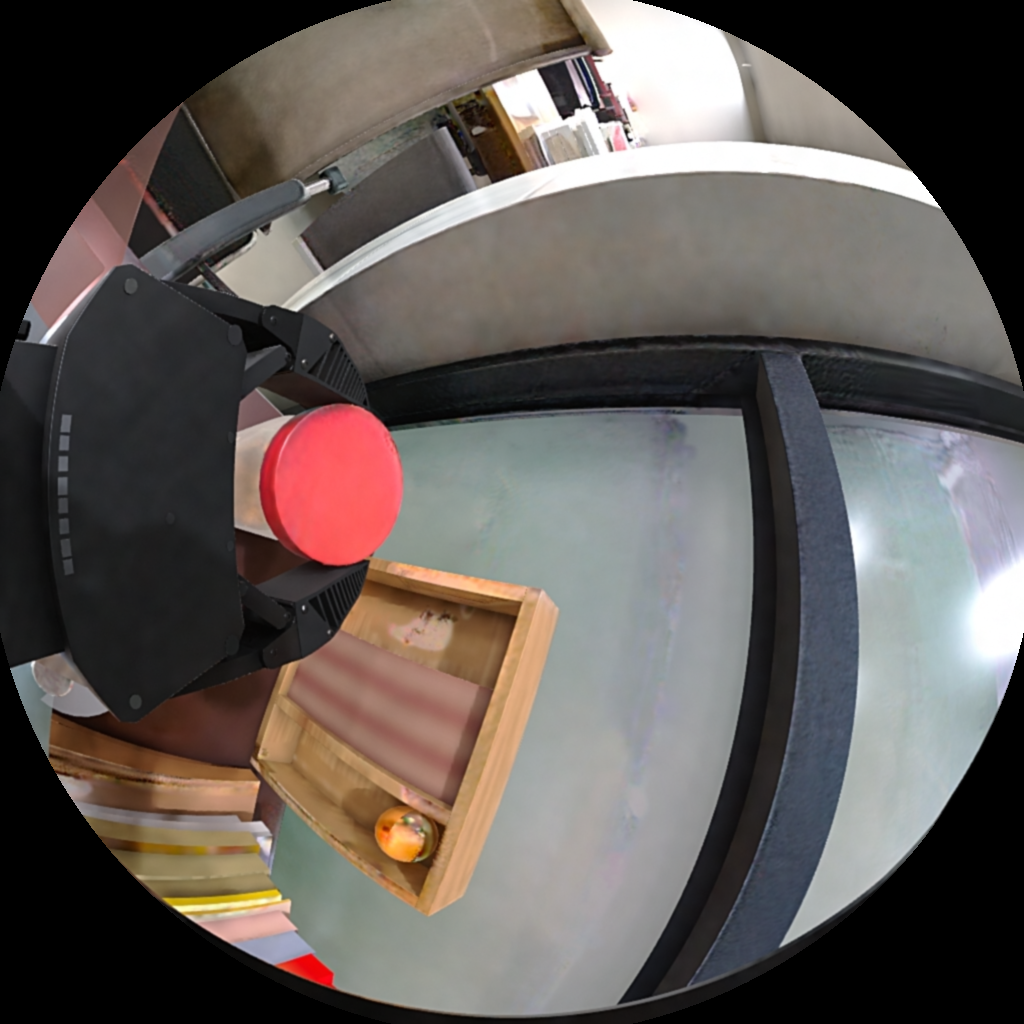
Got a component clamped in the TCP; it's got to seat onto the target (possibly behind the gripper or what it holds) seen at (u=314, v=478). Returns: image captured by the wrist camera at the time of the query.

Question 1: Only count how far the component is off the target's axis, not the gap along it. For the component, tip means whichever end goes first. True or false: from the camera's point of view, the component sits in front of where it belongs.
True

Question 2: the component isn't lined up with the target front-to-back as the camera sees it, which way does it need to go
back, away from the camera

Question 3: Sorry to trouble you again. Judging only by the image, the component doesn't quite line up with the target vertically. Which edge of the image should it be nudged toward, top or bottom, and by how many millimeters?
Top, 3.2 mm
